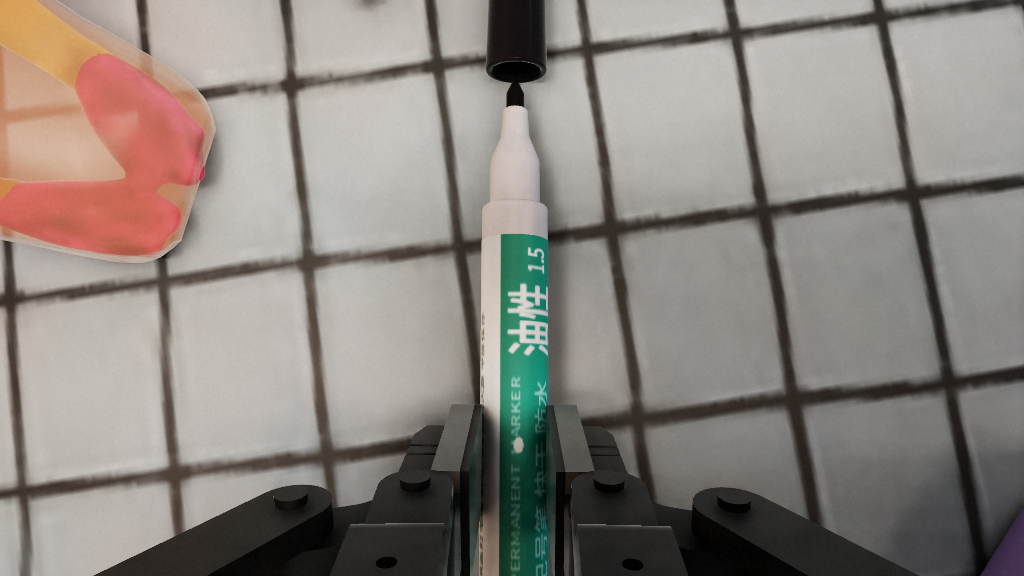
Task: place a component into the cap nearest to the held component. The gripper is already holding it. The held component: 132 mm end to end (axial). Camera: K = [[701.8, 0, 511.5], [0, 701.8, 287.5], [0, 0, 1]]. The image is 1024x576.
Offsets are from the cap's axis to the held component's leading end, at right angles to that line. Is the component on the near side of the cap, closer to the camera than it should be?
Yes
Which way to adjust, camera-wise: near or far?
Far.
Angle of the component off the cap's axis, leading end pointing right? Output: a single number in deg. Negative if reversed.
-0.5
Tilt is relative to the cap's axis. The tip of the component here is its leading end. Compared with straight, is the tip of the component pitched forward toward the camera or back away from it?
The tip is pitched back away from the camera.
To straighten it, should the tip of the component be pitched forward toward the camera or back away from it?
The tip should be pitched forward toward the camera.
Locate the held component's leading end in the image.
(515, 82)
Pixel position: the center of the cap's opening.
(516, 72)
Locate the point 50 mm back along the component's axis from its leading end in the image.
(514, 286)
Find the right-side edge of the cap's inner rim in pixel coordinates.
(540, 72)
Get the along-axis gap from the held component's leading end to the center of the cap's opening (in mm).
3.8 mm
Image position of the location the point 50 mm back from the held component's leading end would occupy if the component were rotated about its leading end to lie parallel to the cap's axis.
(513, 288)
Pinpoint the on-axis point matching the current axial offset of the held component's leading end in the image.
(516, 87)
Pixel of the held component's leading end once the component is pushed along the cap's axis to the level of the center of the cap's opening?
(515, 67)
